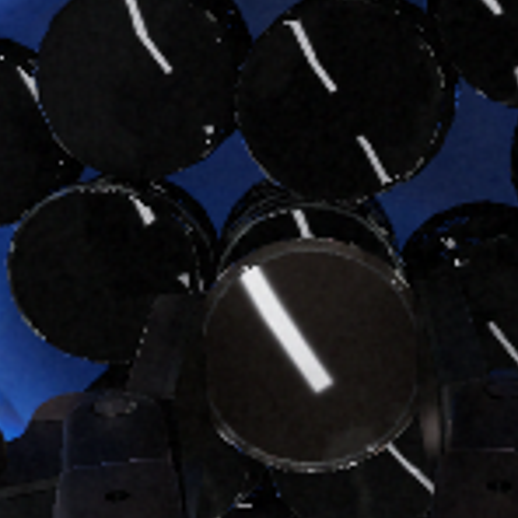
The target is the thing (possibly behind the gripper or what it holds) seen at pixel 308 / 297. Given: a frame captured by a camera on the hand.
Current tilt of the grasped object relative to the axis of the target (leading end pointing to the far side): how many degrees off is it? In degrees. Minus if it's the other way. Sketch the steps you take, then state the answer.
Leading end at (309,354)
10 mm back along its center line: (309,370)
If it were straight, that would be at (310,381)
The difference has a component of 10.6 px to the near side
At about 6.18 px/mm, that's 10.6 / 6.18 = 1.7 mm
Its rear end leans asin(1.7 / 10) = 10° that way, so its leading end points to the far side
Final answer: 10

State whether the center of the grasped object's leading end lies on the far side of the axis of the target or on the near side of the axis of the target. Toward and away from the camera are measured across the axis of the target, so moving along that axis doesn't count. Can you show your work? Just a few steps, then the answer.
Leading end at (309,354), target at (308,297)
Gap along the axis ≈ 39.4 mm
Pushed straight on, it lands at (306,269)
Its miss has a component of 28.3 px to the near side
Scale that way ≈ 5.02 px/mm
Offset = 28.3 / 5.02 = 5.6 mm
Final answer: Near side

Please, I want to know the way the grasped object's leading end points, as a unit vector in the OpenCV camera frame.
[0.06, -0.20, 0.98]

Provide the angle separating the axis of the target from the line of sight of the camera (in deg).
21°

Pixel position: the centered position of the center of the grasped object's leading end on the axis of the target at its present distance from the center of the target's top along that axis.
(311,387)
